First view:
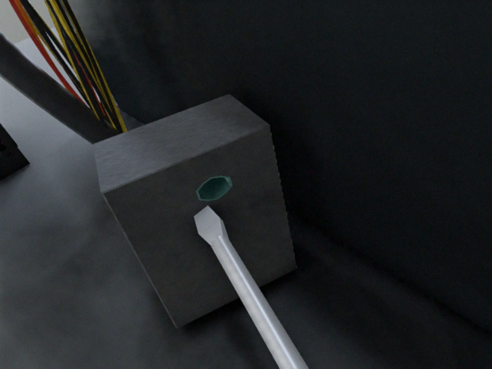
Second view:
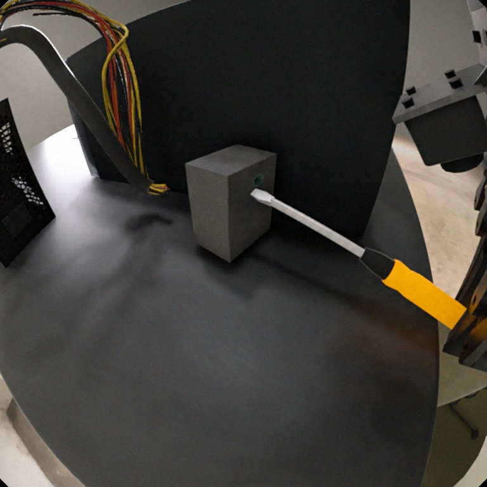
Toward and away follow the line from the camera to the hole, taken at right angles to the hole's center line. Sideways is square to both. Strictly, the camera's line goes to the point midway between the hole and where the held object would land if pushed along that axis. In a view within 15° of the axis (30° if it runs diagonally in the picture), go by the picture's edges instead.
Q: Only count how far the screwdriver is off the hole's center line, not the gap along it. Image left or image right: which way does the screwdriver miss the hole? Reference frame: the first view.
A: Image left
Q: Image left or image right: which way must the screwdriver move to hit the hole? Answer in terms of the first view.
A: Image right
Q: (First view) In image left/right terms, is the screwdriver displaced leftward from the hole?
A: Yes
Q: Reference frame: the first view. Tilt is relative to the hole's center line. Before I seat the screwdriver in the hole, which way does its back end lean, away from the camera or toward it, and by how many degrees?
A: Away from the camera, by 10 degrees.
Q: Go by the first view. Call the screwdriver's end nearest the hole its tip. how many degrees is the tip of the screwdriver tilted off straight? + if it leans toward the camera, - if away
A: +10°
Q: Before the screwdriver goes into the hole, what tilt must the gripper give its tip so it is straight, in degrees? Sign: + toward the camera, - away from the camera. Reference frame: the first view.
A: -10°
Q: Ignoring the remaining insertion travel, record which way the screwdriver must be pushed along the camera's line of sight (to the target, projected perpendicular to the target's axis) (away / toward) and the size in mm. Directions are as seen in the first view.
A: Toward, 4.2 mm
